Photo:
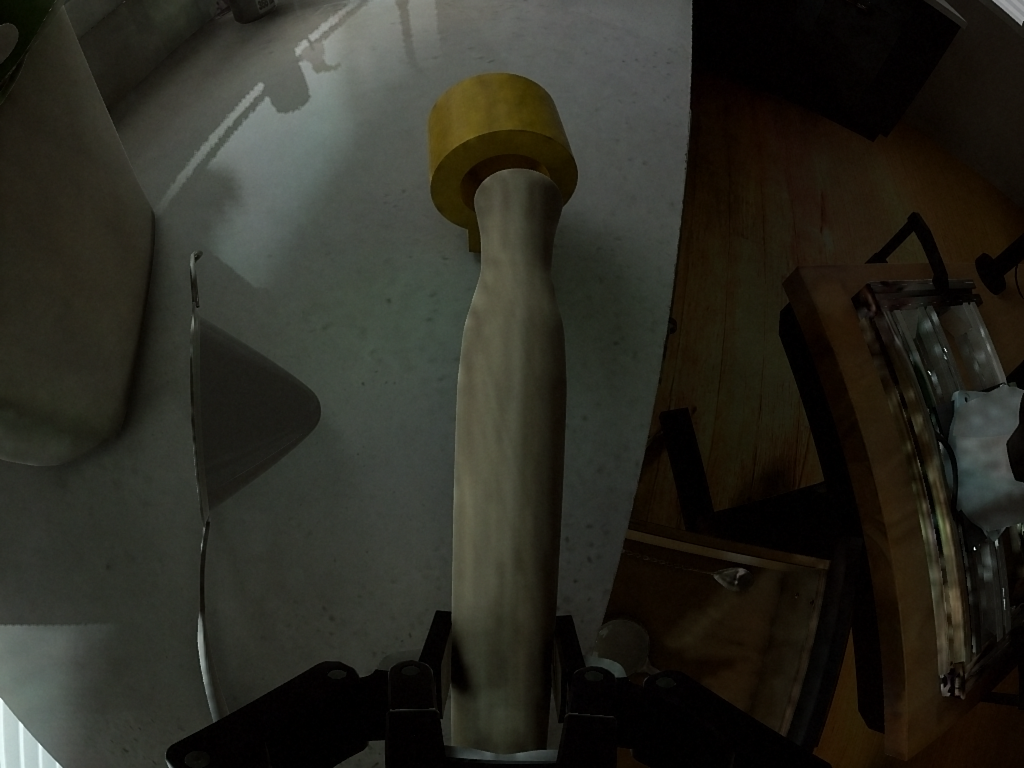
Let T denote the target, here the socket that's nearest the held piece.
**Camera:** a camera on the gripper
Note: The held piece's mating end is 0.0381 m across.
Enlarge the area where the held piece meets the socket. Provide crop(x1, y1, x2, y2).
crop(290, 40, 810, 560)
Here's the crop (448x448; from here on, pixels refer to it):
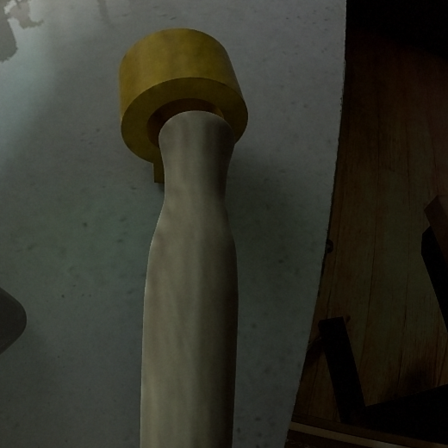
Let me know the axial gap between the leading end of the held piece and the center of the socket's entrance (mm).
13.6 mm
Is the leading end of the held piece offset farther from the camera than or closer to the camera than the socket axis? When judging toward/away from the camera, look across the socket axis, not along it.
Closer
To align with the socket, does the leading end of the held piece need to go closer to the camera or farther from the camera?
Farther
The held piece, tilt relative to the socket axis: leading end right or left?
Right
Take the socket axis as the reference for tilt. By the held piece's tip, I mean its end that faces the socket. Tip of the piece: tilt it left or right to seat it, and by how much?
Left by 10°
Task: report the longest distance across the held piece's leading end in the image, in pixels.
68 px
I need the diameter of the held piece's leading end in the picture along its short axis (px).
43 px
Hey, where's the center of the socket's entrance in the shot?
[185, 127]
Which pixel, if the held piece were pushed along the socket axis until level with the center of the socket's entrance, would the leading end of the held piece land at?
[193, 113]
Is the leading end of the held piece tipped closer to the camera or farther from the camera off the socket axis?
Closer
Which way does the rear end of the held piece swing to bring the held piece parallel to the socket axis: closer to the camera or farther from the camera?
Closer
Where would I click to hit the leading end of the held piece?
[197, 131]
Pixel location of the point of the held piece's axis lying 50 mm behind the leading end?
[194, 217]
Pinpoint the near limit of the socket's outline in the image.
[179, 99]
